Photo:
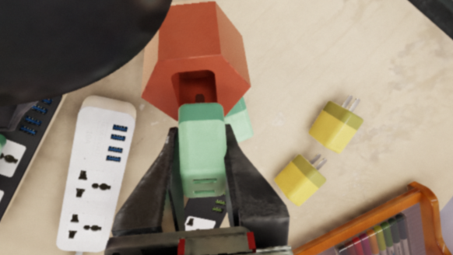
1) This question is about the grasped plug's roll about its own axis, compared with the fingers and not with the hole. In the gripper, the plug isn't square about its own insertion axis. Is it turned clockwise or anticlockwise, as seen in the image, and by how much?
clockwise, 5°
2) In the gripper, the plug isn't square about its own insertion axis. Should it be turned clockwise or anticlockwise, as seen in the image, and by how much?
anticlockwise, 5°
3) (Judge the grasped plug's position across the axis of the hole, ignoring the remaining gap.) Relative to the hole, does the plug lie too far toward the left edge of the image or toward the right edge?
It lies too far toward the right edge.
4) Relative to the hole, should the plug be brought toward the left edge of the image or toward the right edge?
It should be brought toward the left edge.
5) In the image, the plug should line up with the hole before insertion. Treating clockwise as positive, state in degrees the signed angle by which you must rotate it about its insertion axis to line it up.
-6°
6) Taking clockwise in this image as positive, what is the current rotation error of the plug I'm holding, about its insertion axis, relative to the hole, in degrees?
+6°
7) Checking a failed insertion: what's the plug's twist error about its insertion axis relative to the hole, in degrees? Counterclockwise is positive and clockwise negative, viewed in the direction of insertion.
-6°
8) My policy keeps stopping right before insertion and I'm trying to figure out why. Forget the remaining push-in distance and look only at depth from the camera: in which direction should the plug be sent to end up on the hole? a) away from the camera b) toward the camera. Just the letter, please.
b
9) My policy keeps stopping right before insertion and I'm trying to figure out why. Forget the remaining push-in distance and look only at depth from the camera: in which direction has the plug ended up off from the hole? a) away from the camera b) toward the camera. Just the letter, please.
a
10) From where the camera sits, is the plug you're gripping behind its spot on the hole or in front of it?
Behind
